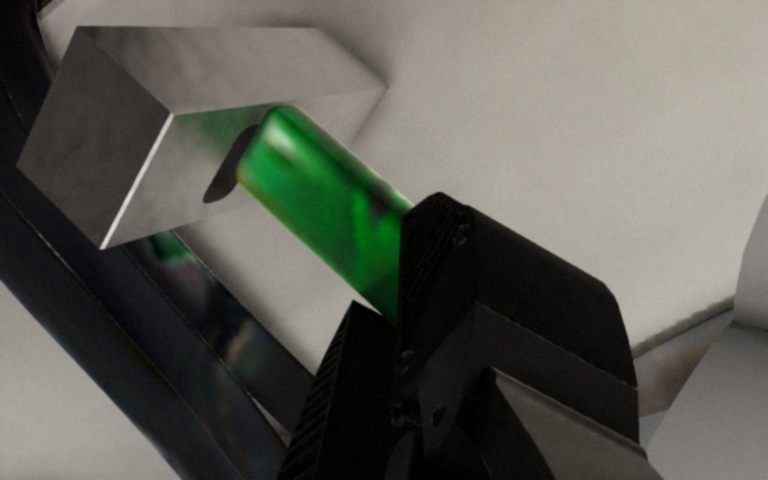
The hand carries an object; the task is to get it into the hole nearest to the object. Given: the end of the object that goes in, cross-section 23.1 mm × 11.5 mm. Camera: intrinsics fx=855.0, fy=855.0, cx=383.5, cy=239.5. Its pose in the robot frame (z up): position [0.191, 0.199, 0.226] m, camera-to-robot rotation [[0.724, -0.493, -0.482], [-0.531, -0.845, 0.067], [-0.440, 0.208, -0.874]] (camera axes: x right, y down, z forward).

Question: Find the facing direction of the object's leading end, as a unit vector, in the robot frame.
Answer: [-0.32, 0.95, -0.04]

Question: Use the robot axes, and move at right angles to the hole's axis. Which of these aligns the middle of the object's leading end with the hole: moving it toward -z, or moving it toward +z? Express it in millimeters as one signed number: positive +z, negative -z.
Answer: 2.6

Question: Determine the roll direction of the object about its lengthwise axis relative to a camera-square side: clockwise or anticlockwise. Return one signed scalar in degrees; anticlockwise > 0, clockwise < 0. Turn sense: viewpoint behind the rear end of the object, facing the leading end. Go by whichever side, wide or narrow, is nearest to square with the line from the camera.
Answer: 28.9

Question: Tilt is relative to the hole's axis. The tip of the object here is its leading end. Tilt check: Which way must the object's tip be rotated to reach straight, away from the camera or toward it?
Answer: The tip must be rotated 2.2° toward the camera.

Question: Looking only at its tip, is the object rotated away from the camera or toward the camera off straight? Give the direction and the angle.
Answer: Away from the camera, 2.2°

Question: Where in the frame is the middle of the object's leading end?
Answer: [259, 137]

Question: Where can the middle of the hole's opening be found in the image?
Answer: [235, 164]

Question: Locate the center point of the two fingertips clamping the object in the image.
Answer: [430, 289]

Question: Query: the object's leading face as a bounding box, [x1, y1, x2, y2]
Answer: [231, 100, 287, 173]

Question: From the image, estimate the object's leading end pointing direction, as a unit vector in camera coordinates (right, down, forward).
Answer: [-0.72, -0.65, 0.25]

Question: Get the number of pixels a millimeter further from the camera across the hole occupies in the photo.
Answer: 1.7

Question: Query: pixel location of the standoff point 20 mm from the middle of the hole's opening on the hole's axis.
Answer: [295, 219]

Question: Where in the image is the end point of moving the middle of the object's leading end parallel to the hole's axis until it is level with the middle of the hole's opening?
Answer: [257, 136]
